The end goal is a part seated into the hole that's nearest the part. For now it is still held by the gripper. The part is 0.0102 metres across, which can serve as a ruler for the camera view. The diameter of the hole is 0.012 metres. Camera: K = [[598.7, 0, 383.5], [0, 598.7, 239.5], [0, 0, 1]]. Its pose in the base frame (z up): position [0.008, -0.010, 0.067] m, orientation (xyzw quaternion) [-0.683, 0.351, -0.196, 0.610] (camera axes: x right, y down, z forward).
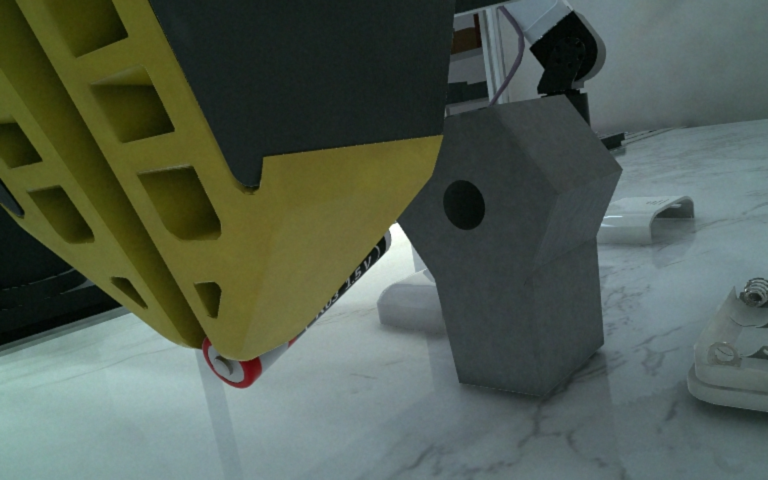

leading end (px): (371, 231)
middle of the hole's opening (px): (463, 205)
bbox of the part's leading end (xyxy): [351, 209, 393, 253]
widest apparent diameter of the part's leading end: 49 px
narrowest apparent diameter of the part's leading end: 35 px
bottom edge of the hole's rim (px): (471, 229)
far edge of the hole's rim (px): (444, 211)
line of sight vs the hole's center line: 38°
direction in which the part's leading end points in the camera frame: [0.50, -0.48, 0.72]
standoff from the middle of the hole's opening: 27.9 mm
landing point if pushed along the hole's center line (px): (452, 204)
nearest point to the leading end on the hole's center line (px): (383, 232)

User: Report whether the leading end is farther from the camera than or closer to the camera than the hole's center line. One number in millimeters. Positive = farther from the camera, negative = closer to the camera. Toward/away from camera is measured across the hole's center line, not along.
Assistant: 3.0

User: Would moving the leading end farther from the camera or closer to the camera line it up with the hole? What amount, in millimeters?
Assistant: closer, 3.0 mm

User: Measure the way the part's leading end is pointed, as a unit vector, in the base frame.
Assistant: [0.96, 0.14, 0.25]

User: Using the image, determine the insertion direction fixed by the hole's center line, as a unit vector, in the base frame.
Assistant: [1.00, 0.00, 0.00]

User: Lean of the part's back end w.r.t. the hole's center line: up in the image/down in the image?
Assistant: down

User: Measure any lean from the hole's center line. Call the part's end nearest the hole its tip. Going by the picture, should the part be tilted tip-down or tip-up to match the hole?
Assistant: tip-down

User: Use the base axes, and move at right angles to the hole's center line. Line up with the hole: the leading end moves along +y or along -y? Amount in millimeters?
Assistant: -y, 3.1 mm

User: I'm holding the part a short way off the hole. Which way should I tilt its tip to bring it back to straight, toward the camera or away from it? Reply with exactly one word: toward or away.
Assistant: toward

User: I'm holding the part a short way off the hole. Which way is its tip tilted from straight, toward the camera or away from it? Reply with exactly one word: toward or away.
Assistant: away

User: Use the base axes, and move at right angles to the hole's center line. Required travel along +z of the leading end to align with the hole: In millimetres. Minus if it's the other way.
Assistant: -0.2
